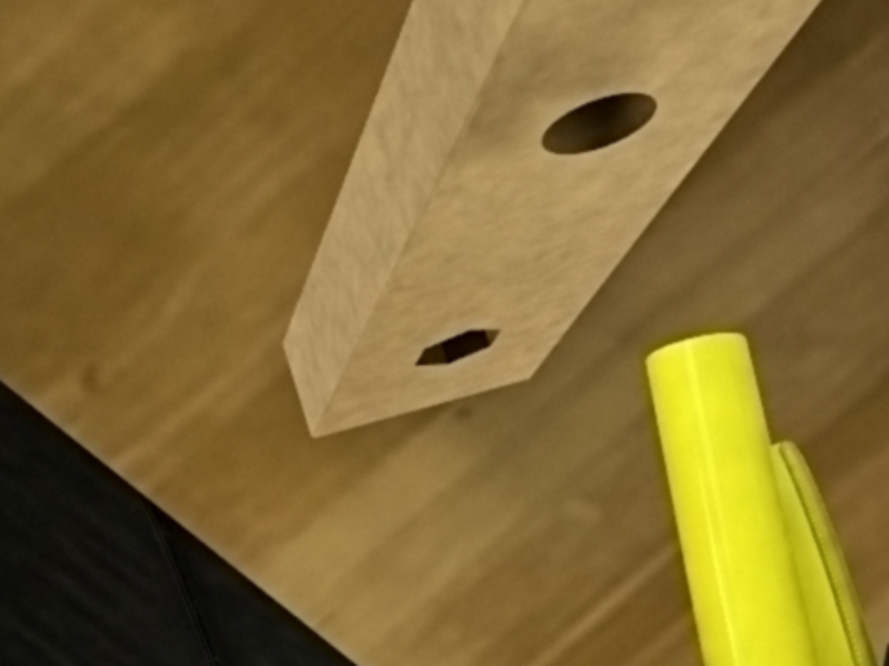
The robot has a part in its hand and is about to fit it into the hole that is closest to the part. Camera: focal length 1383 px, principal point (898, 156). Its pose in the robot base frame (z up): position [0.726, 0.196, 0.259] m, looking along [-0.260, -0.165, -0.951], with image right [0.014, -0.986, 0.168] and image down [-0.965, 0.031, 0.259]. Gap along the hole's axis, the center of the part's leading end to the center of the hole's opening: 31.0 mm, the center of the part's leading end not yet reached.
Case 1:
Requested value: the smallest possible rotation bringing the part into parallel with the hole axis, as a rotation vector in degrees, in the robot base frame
[5, 1, 7]

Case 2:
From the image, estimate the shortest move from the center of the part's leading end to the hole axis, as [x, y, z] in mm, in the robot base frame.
[-4.6, -0.2, -6.2]

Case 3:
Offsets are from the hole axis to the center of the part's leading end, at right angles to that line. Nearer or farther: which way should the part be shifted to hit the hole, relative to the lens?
Farther

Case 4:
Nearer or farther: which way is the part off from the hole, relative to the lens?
Nearer

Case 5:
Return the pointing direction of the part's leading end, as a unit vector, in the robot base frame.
[0.80, 0.18, -0.58]

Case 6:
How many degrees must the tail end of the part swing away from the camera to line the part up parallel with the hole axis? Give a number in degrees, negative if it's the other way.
-1

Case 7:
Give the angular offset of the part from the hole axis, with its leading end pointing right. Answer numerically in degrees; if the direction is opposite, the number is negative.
9

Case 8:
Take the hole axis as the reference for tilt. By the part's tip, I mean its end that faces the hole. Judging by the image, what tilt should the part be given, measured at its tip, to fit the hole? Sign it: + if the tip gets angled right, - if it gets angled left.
-9°
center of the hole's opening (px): (600, 124)
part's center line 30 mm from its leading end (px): (760, 638)
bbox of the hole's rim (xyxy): [541, 92, 656, 154]
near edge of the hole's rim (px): (590, 101)
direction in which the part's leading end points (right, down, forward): [-0.26, -0.91, 0.31]
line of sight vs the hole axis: 67 deg
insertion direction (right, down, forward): [-0.41, -0.86, 0.29]
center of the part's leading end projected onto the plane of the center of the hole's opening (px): (594, 97)
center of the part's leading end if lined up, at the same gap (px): (696, 364)
